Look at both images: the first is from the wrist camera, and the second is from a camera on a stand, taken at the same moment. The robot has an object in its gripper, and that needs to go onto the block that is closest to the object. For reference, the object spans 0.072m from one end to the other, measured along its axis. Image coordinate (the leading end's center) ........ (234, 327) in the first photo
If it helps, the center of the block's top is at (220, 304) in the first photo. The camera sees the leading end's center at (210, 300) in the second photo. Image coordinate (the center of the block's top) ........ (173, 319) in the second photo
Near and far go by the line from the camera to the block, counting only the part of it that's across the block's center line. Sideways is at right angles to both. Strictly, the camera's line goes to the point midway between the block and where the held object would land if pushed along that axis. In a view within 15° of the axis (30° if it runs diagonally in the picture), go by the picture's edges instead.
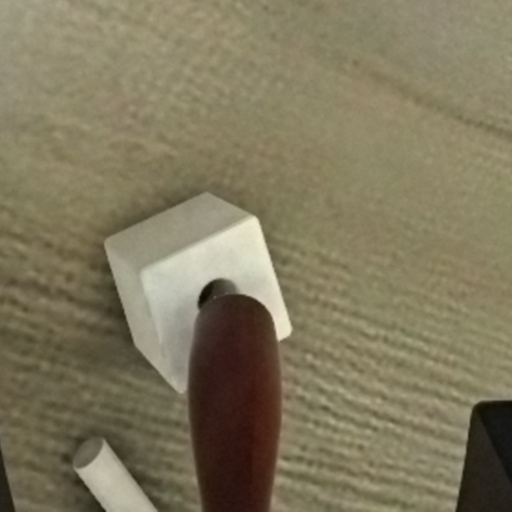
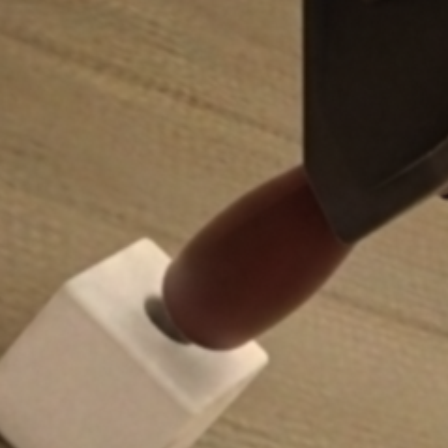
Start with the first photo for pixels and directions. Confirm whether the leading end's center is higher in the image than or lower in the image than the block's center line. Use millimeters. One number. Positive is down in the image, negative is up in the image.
2.0
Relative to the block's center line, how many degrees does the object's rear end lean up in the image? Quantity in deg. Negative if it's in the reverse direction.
-28
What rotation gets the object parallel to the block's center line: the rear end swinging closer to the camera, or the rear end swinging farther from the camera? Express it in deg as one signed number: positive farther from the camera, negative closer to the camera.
7
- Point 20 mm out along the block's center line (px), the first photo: (261, 335)
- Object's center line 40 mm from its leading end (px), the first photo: (241, 483)
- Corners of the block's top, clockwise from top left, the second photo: (64, 278), (148, 232), (273, 356), (201, 414)
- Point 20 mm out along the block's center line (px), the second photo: (250, 232)
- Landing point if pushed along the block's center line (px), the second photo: (182, 331)
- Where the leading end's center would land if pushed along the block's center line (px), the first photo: (219, 316)
